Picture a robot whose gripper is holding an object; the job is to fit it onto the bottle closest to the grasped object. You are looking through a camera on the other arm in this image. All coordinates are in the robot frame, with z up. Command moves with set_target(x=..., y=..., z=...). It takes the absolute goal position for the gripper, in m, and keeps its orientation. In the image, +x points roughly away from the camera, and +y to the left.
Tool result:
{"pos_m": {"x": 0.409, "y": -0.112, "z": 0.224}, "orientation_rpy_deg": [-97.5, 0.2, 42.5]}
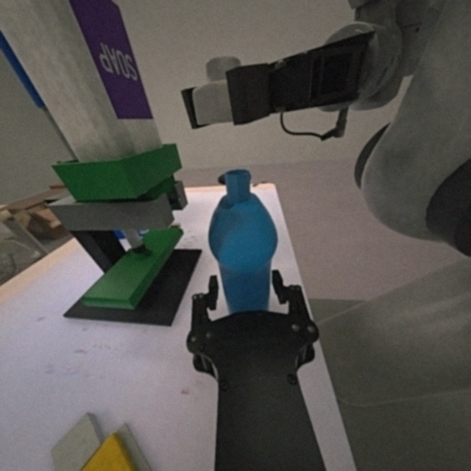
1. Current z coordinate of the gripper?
0.224

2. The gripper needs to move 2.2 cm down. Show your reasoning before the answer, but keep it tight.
Now at {"x": 0.409, "y": -0.112, "z": 0.224}
Move by {"x": 0.000, "y": 0.000, "z": -0.022}
x: 0.409 + 0.000 = 0.409
y: -0.112 + 0.000 = -0.112
z: 0.224 - 0.022 = 0.202
=> set_target(x=0.409, y=-0.112, z=0.202)
